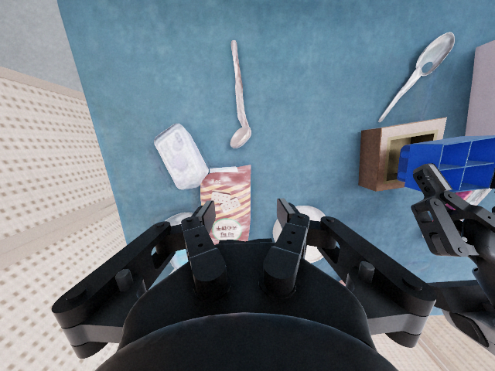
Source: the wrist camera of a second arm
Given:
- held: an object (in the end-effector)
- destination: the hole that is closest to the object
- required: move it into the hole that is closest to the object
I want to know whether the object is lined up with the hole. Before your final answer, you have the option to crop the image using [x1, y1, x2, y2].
[335, 90, 495, 250]
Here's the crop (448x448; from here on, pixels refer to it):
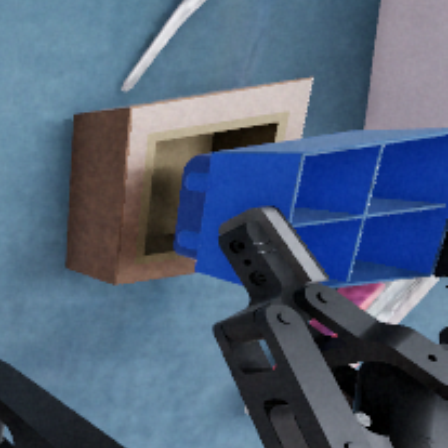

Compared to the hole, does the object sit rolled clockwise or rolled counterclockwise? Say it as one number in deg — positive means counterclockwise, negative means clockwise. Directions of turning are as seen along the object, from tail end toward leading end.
0

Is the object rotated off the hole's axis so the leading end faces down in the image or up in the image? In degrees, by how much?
Up, 1 deg

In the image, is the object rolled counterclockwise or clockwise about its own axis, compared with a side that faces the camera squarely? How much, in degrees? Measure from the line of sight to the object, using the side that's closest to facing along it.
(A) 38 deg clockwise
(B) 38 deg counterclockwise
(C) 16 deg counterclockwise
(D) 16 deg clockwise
C

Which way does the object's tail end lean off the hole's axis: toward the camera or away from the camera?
Toward

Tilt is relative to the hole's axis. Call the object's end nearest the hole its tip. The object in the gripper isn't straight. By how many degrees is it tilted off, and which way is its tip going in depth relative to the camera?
4°, tip away from the camera
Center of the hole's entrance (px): (208, 191)
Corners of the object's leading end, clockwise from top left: (184, 156), (303, 138), (281, 243), (171, 257)
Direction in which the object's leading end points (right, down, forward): [0.06, -0.29, 0.96]
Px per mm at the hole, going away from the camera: 1.6
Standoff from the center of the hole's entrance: 12.9 mm
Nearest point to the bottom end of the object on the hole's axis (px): (233, 193)
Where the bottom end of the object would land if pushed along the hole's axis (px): (208, 198)
